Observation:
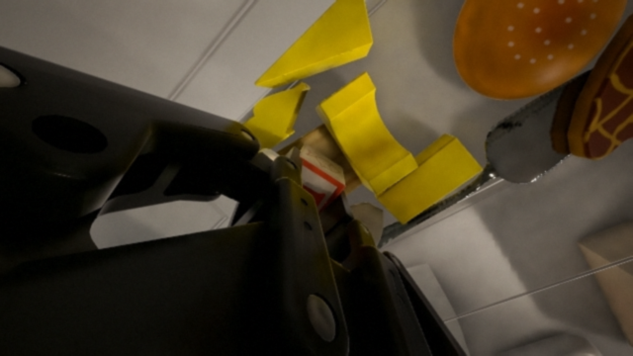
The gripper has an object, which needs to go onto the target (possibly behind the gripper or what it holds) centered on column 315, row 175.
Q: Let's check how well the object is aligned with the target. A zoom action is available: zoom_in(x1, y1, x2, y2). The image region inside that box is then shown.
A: zoom_in(200, 50, 390, 240)
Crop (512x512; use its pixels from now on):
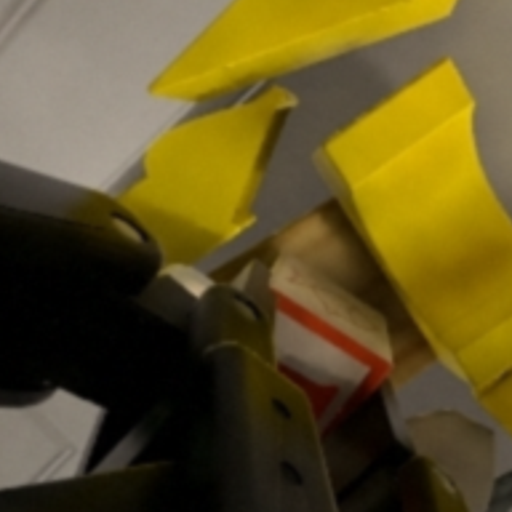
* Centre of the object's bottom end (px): (302,330)
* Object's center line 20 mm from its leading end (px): (296,361)
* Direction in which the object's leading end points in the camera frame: [0.05, -0.36, 0.93]
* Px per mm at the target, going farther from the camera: 3.6
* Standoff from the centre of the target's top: 3.0 mm
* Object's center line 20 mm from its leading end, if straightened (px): (290,360)

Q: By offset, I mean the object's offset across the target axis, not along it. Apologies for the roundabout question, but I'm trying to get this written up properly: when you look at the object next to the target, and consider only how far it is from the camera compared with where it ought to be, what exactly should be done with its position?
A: Move it farther from the camera

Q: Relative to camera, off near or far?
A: Near

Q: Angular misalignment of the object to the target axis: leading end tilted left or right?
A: Left

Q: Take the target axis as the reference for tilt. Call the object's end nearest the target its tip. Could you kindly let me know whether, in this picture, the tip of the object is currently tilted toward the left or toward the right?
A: The tip is tilted toward the left.

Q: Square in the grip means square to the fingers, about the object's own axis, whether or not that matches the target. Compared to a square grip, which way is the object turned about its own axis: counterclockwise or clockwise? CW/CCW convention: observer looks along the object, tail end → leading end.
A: Counterclockwise
